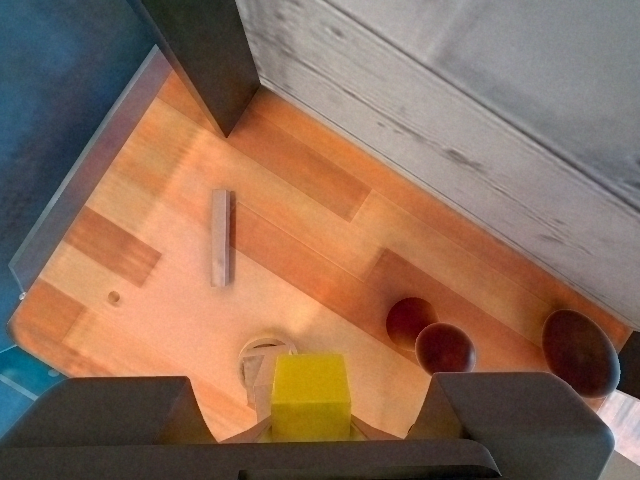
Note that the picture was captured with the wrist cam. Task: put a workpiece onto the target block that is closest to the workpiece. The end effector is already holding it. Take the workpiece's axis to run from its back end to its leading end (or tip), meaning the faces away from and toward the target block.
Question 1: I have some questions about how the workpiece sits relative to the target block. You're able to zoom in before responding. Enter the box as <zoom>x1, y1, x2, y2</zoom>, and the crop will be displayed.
<zoom>180, 240, 420, 480</zoom>
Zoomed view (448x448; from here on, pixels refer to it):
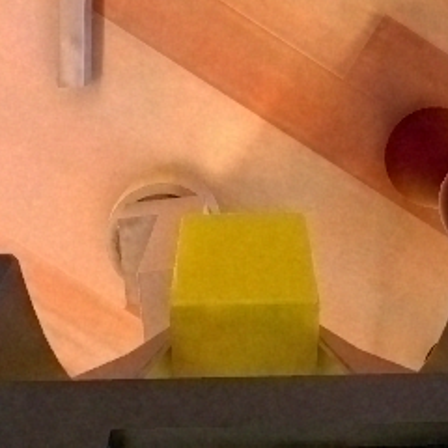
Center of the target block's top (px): (169, 323)
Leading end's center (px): (244, 314)
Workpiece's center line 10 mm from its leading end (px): (244, 348)
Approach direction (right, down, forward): [-0.03, -0.02, 1.00]
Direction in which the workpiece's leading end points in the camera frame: [-0.03, -0.29, 0.96]
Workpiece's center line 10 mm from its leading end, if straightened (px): (244, 337)
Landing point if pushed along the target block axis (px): (244, 292)
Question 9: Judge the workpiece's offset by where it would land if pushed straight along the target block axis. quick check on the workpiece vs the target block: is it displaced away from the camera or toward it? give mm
toward the camera, 10.2 mm
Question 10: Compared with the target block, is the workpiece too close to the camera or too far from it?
Too close
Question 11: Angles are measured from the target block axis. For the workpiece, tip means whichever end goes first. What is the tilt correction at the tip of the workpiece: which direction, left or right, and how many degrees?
Right, 1.6°
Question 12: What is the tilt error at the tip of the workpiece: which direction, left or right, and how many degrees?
Left, 1.6°
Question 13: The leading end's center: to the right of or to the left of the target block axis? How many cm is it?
1.87 cm right
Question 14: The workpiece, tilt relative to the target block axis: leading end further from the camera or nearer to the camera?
Nearer
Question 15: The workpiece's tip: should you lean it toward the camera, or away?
away
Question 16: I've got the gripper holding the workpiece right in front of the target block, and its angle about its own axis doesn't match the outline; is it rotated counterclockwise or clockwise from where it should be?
It's rotated 6.2° clockwise from where it should be.
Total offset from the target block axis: 2.13 cm
